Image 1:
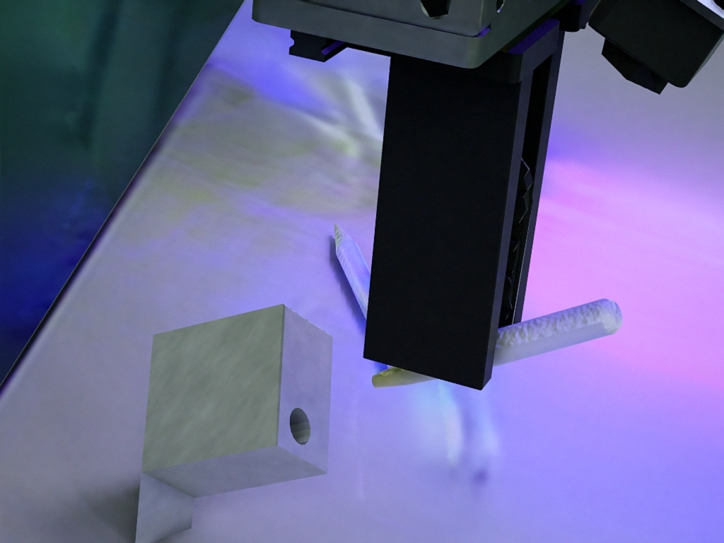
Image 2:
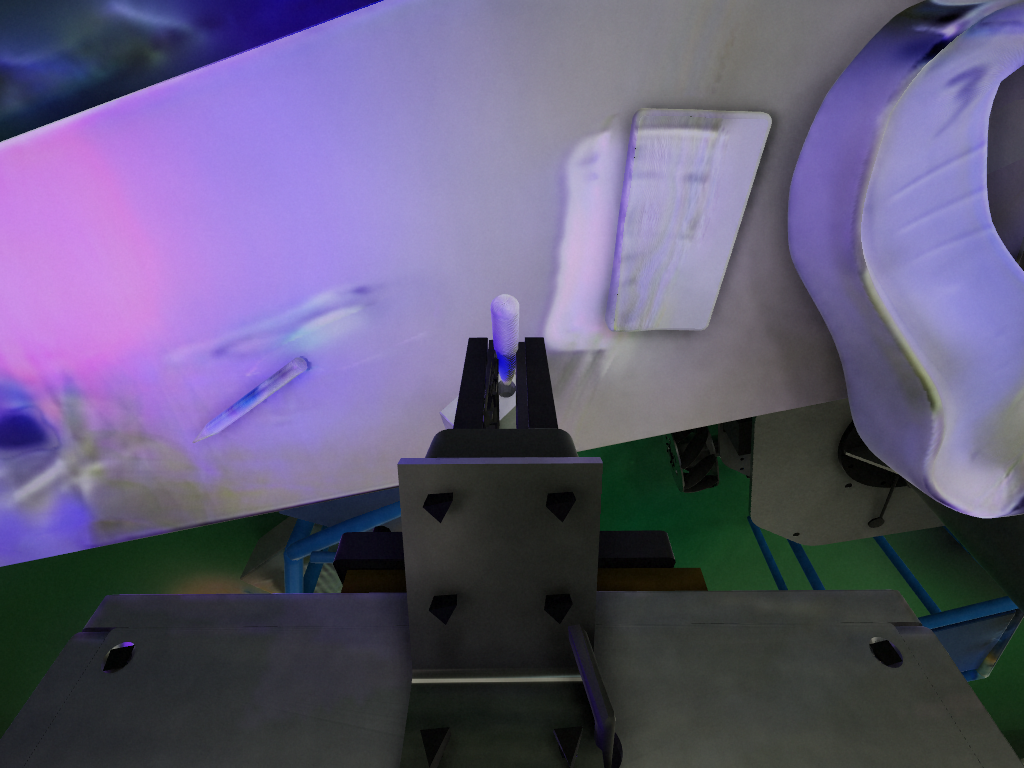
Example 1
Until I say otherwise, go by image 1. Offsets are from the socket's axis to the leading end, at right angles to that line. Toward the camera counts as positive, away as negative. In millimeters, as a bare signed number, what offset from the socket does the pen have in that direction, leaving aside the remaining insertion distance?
3
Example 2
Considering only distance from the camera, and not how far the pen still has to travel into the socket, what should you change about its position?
Move it farther from the camera
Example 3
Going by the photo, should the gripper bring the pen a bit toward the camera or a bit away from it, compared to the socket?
A bit away from the camera, 3 mm.
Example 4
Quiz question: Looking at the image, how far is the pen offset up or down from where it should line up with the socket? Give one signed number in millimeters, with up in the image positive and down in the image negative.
+7 mm
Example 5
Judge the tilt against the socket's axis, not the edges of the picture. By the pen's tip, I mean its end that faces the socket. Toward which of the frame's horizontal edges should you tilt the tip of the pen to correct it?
Toward the top edge
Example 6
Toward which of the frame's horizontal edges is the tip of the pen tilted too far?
Toward the bottom edge
